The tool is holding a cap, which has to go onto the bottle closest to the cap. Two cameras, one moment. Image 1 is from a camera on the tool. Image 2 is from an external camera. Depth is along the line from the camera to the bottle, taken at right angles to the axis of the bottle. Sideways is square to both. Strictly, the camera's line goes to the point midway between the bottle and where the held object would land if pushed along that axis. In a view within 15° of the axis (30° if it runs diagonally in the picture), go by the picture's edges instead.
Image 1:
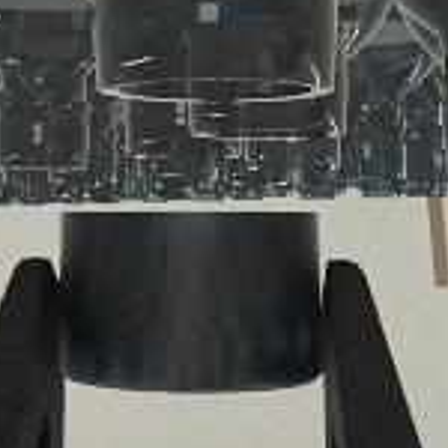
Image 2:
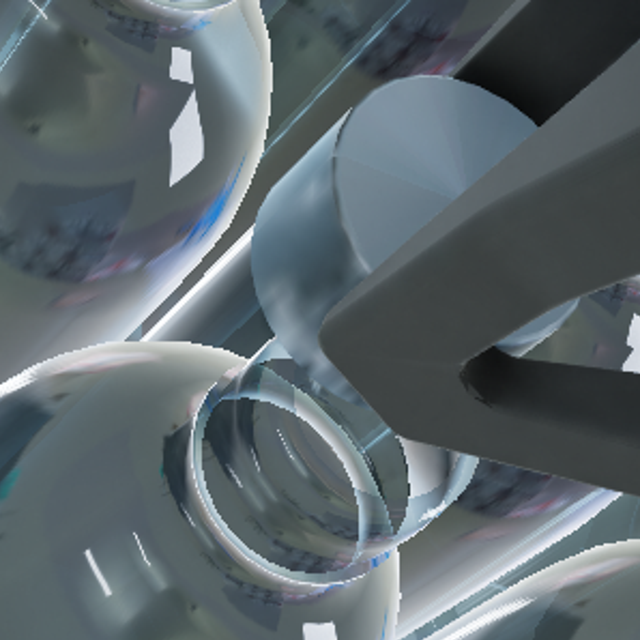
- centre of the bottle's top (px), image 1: [214, 91]
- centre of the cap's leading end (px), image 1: [188, 212]
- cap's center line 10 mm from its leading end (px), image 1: [189, 307]
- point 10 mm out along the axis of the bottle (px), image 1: [215, 189]
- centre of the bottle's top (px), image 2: [379, 408]
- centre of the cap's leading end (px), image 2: [378, 284]
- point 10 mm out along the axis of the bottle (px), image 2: [429, 368]
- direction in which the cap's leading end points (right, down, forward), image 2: [-0.42, 0.35, 0.84]
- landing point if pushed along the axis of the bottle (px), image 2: [318, 336]
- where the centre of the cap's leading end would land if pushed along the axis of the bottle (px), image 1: [188, 99]

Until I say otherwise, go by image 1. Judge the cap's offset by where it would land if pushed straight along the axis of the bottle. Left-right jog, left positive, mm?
-2.9 mm

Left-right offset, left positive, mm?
2.9 mm

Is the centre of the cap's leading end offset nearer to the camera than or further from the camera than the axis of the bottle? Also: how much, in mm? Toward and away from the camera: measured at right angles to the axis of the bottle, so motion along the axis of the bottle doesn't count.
further, 9.2 mm
